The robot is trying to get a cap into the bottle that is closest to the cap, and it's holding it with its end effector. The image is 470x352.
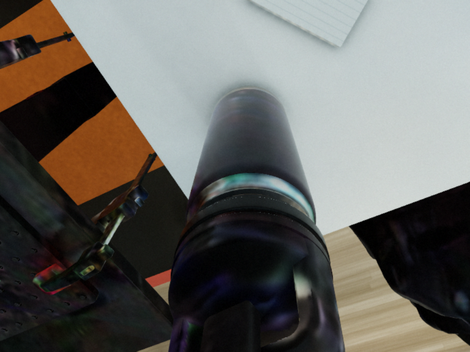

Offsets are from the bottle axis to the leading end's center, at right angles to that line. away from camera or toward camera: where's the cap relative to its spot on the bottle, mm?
toward camera, 12.9 mm

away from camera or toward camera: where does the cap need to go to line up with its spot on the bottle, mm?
away from camera, 12.9 mm

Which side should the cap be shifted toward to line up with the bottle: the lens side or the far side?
the far side
